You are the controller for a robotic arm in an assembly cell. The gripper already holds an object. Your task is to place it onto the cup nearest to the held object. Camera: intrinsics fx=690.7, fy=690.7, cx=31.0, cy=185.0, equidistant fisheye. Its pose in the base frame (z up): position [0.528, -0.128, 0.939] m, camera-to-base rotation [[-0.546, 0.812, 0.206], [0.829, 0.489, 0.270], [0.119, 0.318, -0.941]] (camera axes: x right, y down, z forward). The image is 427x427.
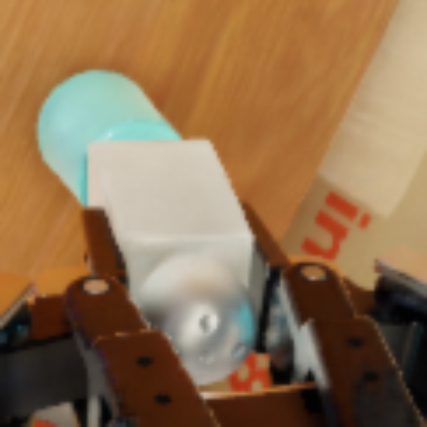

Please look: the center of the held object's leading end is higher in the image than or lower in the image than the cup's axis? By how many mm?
higher, 2.0 mm
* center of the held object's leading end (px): [148, 197]
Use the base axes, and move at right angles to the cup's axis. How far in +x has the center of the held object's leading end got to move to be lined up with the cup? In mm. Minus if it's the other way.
-0.1
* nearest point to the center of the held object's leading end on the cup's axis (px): [158, 203]
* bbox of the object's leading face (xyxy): [87, 137, 210, 253]
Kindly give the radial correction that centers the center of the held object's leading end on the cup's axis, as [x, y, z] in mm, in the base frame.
[-0.1, 3.8, 0.0]
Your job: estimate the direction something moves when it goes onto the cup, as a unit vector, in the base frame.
[0.00, 0.00, -1.00]
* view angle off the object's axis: 24 degrees
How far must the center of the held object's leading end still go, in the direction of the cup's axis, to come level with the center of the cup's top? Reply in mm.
Hard to tell from this far: about 8 to 32 mm. A closer look would settle it.
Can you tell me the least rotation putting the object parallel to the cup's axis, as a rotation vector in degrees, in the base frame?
[-5, -6, 0]
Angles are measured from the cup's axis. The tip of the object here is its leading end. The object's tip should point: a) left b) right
a
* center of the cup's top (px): [138, 179]
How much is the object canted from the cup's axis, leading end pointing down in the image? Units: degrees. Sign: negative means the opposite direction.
-3
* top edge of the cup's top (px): [141, 121]
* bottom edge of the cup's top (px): [135, 235]
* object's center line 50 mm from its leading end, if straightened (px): [208, 271]
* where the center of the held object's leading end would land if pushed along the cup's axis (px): [129, 174]
